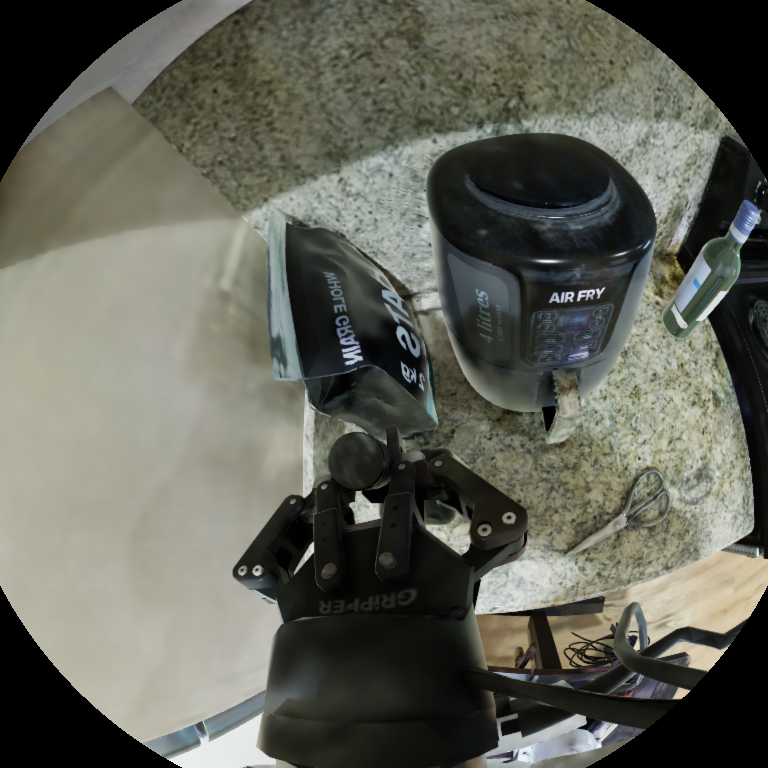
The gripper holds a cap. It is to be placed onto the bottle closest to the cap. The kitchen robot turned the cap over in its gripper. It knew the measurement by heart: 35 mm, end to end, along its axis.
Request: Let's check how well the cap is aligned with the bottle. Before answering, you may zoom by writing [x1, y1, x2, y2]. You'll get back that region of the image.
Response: [300, 400, 440, 540]
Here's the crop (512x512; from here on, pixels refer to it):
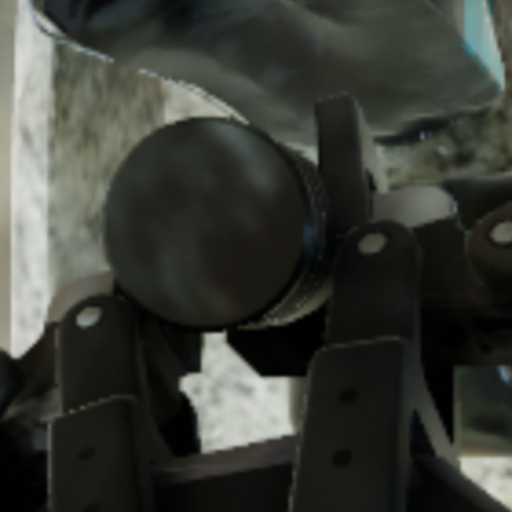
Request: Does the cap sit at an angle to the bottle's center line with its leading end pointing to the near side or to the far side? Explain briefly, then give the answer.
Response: If it were straight, the cap would be seen about 24° from end-on
It's seen about 14° from end-on
Its back end leans 24 - 14 = 10° to the near side, so its leading end points to the far side
Answer: far side
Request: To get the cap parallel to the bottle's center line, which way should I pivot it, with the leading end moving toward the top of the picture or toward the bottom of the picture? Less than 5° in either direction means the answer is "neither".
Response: neither
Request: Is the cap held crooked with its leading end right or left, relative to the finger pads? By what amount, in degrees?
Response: 0°
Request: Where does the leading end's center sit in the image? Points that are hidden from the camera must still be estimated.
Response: x=262, y=235
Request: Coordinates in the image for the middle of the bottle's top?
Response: x=283, y=313
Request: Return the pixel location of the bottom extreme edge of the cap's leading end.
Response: x=250, y=324
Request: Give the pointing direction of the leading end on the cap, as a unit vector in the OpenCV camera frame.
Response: [0.19, 0.31, 0.93]
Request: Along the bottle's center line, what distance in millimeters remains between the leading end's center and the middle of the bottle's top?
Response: 15.8 mm
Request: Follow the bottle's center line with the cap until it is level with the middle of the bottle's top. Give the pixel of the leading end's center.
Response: x=297, y=243
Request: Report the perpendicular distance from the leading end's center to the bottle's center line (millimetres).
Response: 13.2 mm
